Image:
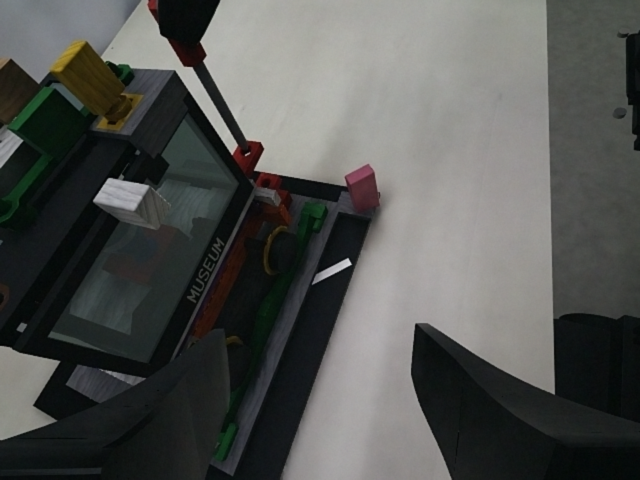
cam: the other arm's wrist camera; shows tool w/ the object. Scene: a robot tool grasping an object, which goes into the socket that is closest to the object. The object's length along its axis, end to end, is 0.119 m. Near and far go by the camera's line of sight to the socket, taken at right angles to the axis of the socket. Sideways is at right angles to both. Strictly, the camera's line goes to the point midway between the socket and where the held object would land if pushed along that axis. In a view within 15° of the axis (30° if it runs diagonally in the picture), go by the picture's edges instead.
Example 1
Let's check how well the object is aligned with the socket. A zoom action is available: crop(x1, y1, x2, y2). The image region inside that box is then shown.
crop(210, 100, 310, 200)
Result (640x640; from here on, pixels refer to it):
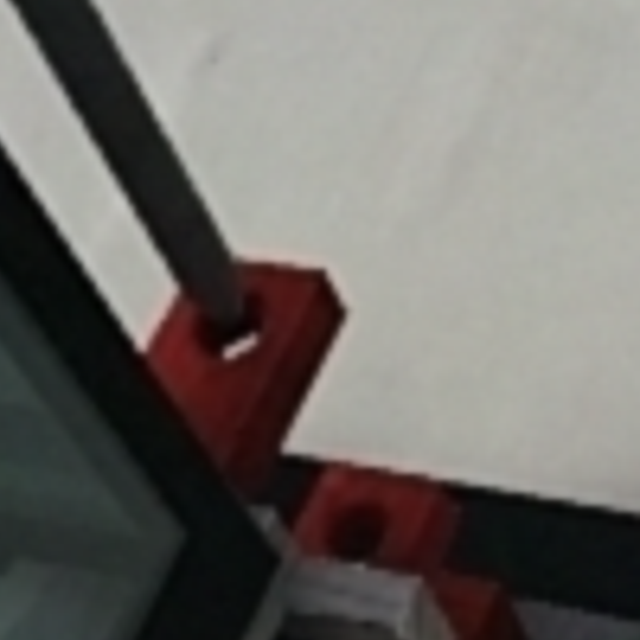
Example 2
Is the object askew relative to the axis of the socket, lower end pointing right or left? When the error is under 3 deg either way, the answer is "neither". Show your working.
Lower end at x=230, y=315
30 mm back along its center line: x=131, y=140
If it were straight, that would be at x=126, y=143
The difference has a component of 5.2 px right
At about 8.52 px/mm, that's 5.2 / 8.52 = 0.6 mm
Its rear end leans asin(0.6 / 30) = 1° that way, so its lower end points left
So: neither
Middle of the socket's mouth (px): x=226, y=324
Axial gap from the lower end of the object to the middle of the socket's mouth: 2.9 mm
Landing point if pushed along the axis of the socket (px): x=239, y=330
